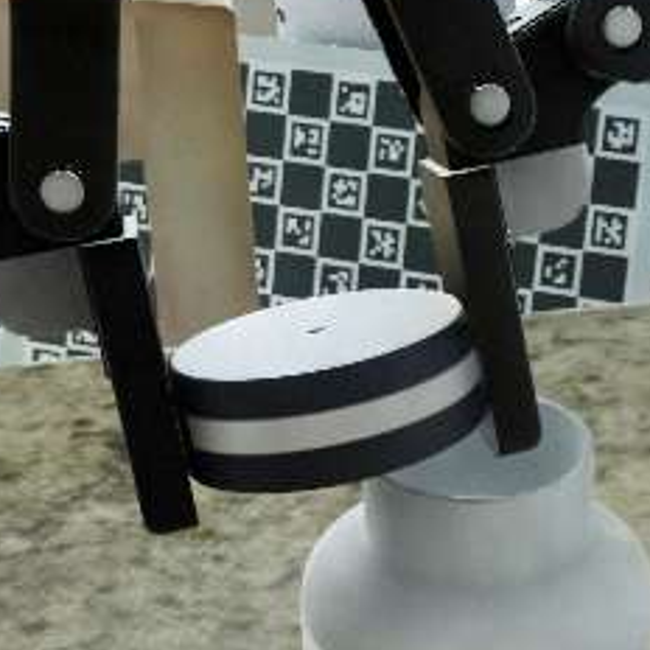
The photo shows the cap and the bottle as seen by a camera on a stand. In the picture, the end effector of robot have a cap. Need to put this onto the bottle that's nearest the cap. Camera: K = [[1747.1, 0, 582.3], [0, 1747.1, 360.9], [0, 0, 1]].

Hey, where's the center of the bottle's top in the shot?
[477, 442]
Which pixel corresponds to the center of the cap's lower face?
[337, 436]
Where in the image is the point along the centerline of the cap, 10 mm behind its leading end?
[323, 363]
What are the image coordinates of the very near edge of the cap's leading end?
[327, 489]
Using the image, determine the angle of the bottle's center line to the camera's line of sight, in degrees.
60°
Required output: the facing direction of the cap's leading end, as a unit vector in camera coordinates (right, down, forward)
[0.15, 0.94, 0.29]
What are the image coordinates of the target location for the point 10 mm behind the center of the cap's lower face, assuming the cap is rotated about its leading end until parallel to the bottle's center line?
[334, 368]
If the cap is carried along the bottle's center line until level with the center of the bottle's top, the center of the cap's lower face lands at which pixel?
[339, 472]
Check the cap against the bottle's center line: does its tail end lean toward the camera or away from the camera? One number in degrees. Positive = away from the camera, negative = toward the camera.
11
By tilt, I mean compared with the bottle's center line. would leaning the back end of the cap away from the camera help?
no
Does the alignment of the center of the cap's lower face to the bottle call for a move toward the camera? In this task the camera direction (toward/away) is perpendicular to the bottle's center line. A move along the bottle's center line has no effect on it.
No
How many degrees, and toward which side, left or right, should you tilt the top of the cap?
9 degrees, right
